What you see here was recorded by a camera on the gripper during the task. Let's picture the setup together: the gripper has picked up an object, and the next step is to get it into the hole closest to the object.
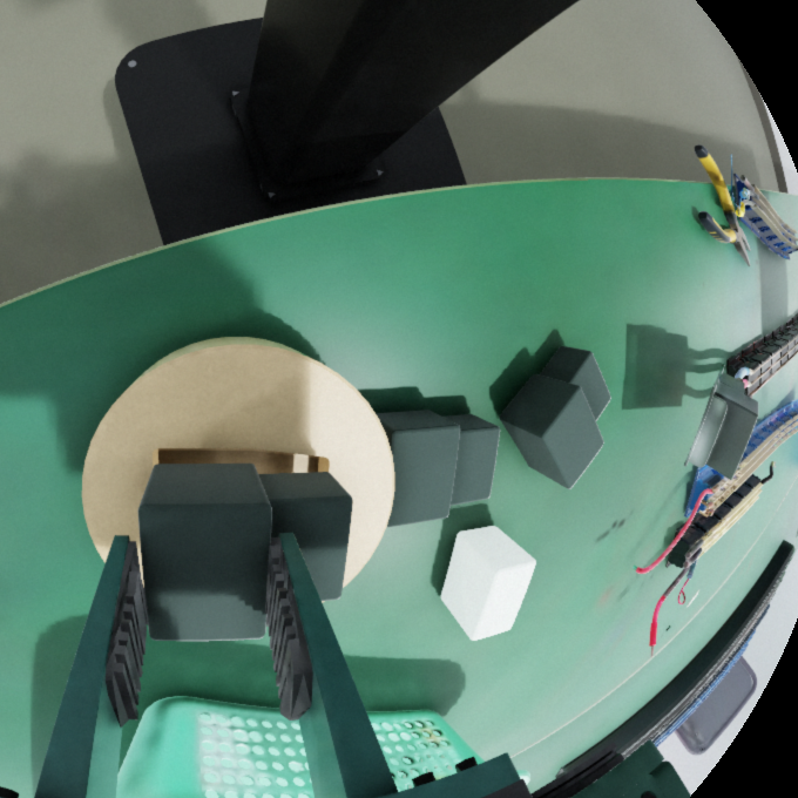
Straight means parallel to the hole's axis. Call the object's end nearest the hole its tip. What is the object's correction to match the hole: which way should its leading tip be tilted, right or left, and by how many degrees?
Right, 2 degrees

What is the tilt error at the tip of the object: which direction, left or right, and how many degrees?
Left, 2°

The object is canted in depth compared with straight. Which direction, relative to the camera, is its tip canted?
Away from the camera

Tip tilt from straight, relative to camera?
4° away from the camera.

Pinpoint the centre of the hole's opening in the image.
(242, 509)

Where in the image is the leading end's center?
(242, 522)

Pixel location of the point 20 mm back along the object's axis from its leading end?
(248, 549)

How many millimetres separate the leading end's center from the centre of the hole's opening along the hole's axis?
11.0 mm

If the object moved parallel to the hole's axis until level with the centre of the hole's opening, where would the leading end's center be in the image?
(240, 509)

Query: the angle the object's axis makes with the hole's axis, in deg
4°
